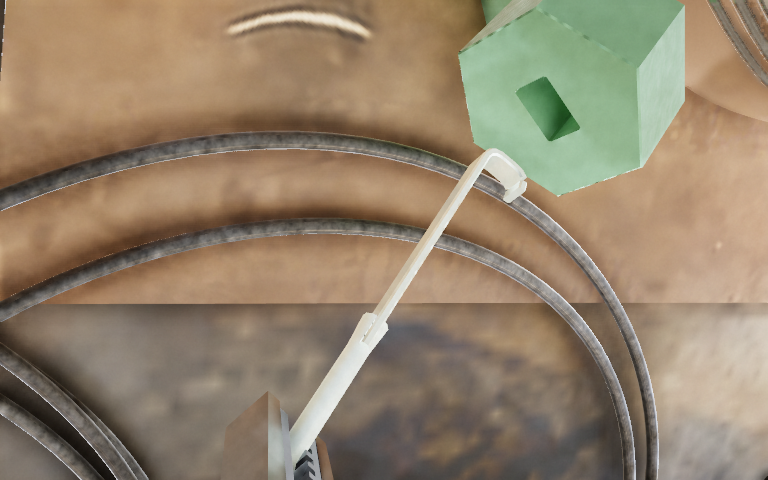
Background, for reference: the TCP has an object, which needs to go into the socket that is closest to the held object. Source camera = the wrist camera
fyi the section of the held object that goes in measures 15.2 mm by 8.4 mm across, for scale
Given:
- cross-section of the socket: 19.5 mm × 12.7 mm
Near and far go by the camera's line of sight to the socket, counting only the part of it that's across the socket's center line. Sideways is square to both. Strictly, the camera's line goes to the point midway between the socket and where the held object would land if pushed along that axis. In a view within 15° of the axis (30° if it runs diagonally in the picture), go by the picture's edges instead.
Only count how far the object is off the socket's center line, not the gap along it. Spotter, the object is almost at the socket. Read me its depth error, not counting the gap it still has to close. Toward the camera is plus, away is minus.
+2.1 mm
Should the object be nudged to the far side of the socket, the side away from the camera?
Yes
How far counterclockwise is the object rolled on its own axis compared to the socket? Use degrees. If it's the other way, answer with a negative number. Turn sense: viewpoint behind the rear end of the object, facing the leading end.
13.5
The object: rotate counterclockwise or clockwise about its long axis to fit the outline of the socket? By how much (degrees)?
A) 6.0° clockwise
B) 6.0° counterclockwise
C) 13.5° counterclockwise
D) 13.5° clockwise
D
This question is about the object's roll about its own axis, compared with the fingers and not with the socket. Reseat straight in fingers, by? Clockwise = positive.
+14.7°
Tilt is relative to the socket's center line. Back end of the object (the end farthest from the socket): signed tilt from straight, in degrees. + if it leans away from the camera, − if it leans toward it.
3.4°
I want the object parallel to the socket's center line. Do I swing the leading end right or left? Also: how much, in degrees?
right, 5.6°
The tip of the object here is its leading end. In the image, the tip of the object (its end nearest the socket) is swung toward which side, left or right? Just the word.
left
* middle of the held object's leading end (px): (504,165)
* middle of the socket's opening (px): (547,109)
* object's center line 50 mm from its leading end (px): (422,298)
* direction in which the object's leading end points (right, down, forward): [0.48, -0.69, 0.55]
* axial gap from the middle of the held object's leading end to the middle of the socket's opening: 31.8 mm
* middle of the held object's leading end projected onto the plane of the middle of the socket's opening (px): (552,106)
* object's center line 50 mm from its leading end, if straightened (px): (410,280)
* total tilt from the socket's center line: 6.6°
